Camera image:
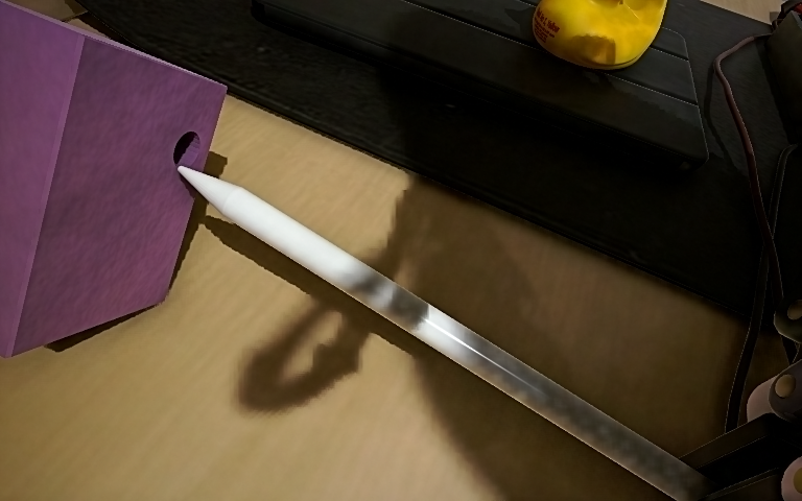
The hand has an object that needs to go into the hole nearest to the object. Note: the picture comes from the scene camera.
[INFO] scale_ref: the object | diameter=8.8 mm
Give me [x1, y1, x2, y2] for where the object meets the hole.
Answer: [100, 50, 290, 240]
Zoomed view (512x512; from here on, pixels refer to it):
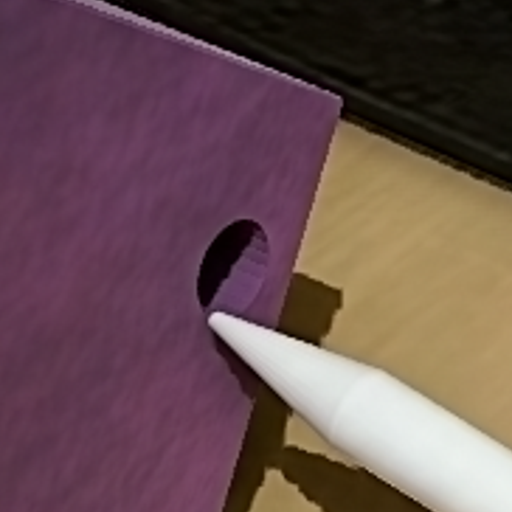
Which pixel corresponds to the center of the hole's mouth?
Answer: (234, 270)
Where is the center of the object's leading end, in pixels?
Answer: (212, 317)
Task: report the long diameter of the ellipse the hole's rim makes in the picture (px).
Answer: 107 px
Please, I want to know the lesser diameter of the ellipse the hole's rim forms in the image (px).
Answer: 64 px
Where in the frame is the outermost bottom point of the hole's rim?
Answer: (213, 320)
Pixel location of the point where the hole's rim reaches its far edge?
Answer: (262, 283)
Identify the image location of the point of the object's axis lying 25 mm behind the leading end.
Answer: (429, 453)
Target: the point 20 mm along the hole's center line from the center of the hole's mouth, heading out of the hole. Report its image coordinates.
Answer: (410, 344)
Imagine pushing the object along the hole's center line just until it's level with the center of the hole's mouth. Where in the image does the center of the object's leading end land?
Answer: (191, 308)
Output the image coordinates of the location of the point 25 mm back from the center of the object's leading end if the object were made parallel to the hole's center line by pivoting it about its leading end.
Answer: (440, 415)
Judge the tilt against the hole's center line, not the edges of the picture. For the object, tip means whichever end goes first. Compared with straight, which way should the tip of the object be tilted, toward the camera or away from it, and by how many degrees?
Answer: Away from the camera, 5°
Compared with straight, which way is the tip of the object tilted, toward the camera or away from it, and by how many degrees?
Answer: Toward the camera, 5°
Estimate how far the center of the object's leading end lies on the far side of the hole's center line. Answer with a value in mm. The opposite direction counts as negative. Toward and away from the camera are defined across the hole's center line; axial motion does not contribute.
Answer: -4.0
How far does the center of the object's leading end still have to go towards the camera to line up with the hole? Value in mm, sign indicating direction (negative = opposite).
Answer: -4.0
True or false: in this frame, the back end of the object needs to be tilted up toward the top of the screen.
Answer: True
